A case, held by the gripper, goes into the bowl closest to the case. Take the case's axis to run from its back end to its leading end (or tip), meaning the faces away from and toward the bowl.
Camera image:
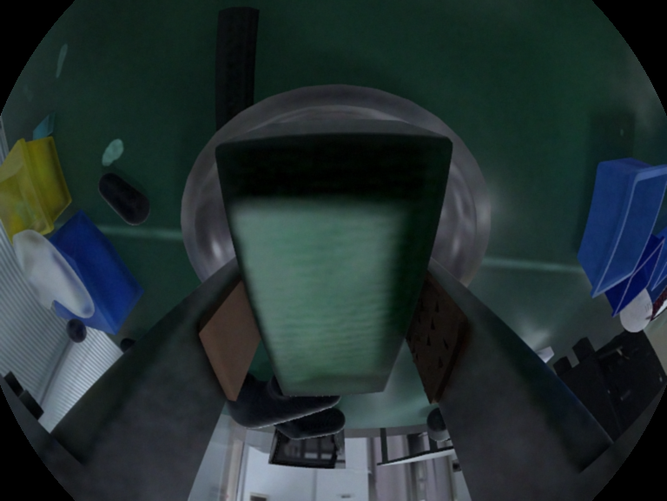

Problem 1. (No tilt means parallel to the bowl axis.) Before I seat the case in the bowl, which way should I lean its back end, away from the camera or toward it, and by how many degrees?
Away from the camera, by 4 degrees.

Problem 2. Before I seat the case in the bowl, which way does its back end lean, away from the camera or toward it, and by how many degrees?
Toward the camera, by 4 degrees.

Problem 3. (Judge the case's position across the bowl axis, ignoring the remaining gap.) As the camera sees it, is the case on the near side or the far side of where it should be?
the near side

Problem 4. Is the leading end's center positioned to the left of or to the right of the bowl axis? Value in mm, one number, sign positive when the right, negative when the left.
-1

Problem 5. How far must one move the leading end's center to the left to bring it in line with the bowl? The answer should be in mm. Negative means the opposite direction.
-1

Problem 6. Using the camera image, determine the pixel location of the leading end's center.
(334,249)

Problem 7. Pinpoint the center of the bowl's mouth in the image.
(335,265)

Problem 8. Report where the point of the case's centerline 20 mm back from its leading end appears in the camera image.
(333,281)

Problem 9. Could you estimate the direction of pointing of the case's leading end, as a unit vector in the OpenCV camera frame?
[0.01, -0.55, 0.83]

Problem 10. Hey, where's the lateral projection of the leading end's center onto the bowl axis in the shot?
(334,302)

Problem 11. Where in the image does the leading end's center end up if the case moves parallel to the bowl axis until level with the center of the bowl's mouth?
(334,215)
